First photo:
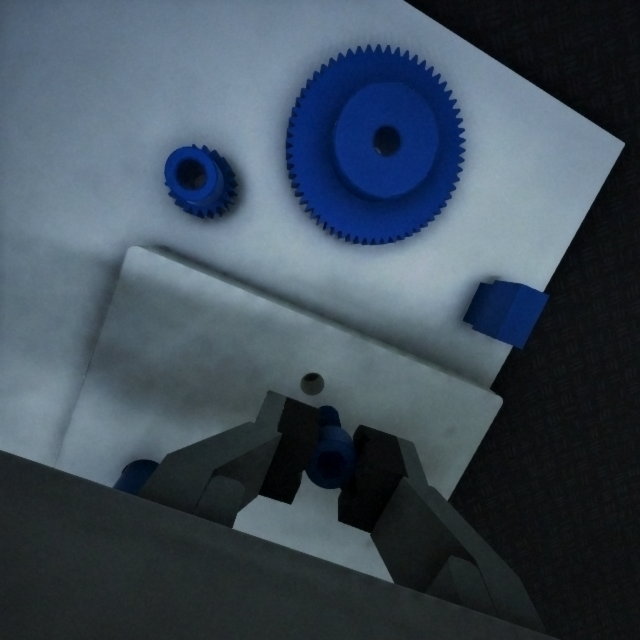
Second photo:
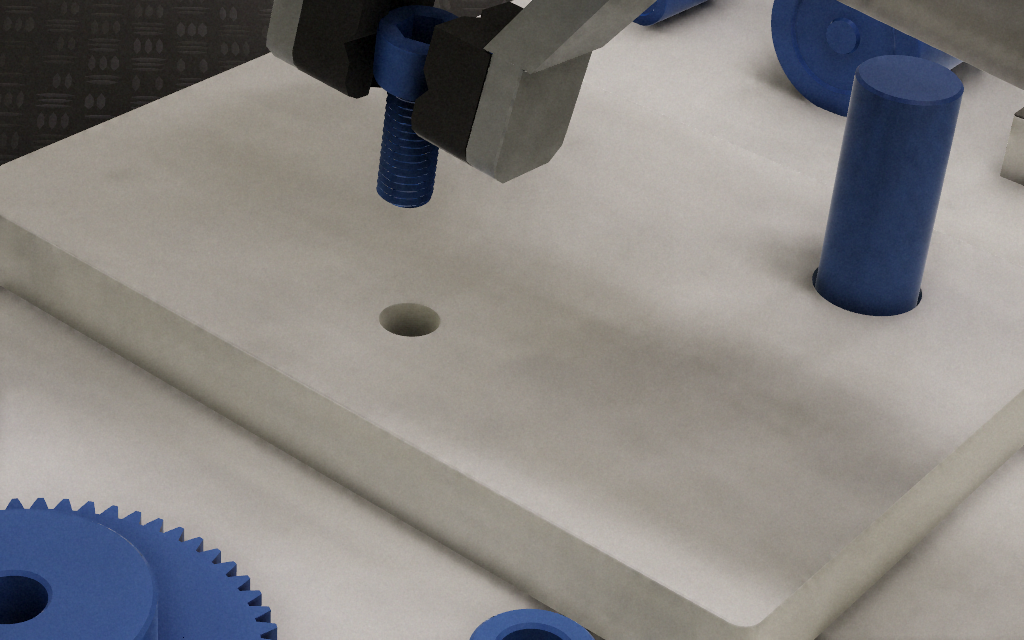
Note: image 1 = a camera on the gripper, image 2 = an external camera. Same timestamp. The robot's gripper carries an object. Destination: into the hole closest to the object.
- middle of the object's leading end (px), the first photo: (326, 416)
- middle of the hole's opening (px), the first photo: (312, 384)
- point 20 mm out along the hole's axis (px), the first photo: (317, 409)
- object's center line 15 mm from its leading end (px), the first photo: (328, 439)
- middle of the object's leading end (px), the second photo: (404, 192)
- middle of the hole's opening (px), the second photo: (409, 318)
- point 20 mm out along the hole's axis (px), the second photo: (417, 201)
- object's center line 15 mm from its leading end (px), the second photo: (415, 106)
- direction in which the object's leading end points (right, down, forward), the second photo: [-0.13, 0.76, 0.63]
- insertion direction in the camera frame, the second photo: [-0.08, 0.84, 0.54]
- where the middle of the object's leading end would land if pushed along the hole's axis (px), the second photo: (397, 304)
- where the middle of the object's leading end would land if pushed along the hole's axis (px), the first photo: (319, 391)
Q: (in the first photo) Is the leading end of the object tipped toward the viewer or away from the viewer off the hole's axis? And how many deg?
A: 7 degrees away
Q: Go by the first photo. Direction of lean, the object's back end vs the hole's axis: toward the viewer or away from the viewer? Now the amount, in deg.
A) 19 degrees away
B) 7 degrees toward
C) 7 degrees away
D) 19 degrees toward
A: B
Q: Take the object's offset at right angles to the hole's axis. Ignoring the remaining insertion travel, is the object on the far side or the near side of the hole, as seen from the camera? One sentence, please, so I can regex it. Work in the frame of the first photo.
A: It is on the far side.
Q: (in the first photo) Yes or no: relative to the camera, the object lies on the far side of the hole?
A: Yes
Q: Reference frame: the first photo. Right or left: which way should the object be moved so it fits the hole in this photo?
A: left
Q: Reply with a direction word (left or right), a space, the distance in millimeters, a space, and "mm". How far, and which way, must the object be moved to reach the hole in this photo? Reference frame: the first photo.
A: left 2 mm
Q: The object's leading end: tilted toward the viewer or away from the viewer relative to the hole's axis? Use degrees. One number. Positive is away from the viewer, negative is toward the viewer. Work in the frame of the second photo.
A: 7
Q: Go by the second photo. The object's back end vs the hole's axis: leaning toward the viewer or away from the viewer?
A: toward
